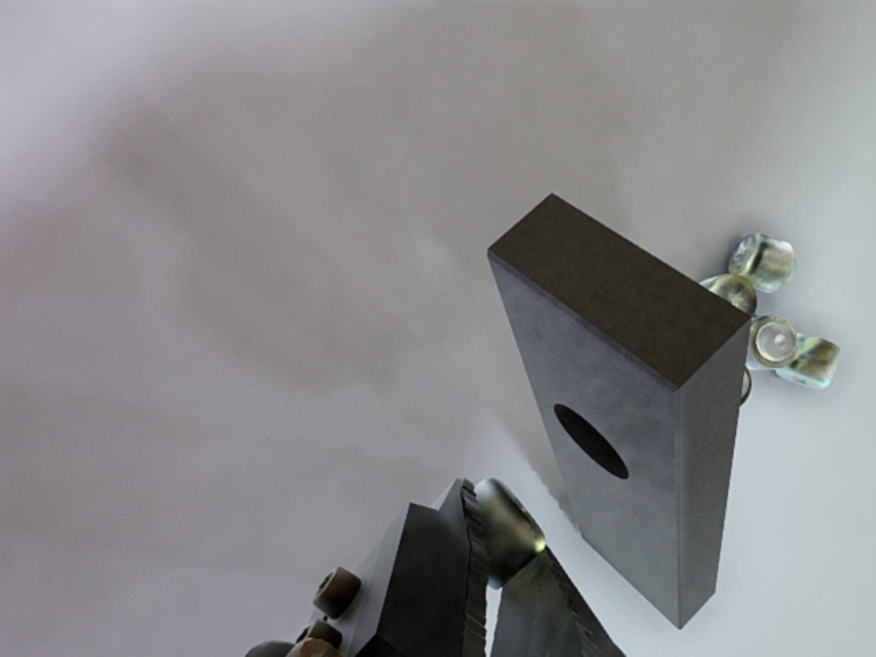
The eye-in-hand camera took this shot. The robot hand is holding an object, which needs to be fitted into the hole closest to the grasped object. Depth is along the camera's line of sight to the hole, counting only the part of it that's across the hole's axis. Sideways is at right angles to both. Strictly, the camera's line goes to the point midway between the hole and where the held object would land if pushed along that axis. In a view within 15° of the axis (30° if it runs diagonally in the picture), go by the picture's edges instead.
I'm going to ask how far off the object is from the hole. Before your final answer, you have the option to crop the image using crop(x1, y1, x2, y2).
crop(410, 360, 650, 600)
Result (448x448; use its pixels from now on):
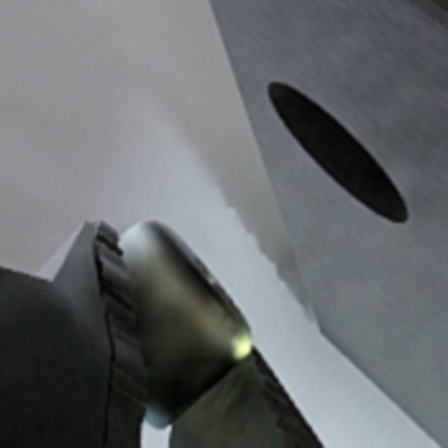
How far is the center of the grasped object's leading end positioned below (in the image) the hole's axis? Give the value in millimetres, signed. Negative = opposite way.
-0.1
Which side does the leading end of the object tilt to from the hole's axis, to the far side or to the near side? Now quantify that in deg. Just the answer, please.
near side, 10.9°
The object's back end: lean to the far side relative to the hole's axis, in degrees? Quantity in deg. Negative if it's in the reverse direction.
10.9
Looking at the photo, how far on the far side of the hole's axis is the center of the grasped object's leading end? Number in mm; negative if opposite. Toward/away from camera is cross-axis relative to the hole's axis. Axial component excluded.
-3.1
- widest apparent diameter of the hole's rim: 194 px
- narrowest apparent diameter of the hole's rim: 45 px
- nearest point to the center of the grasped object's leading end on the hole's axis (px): (206, 278)
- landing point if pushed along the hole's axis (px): (340, 145)
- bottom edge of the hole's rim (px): (405, 222)
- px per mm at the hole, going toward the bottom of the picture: 11.3
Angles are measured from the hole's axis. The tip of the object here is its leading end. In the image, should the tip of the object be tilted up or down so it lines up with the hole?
up
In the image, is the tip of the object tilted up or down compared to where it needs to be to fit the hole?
down
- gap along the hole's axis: 16.5 mm
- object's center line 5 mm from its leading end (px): (164, 311)
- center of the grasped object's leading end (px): (208, 274)
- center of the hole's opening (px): (335, 152)
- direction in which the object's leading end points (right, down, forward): [0.76, -0.65, 0.00]
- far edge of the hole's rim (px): (320, 167)
